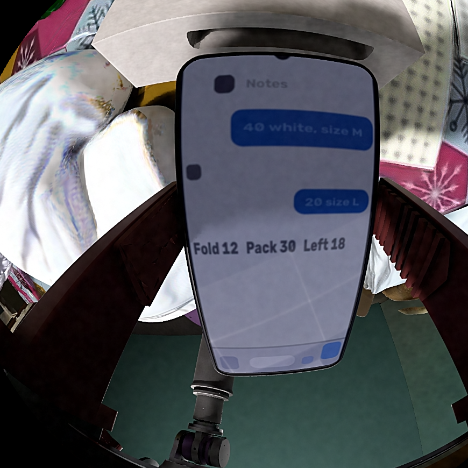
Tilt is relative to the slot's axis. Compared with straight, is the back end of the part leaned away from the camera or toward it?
Away from the camera
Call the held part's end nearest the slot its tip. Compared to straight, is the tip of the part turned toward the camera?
Yes
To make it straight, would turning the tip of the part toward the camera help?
No
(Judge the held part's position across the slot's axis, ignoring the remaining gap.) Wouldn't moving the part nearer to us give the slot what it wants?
No
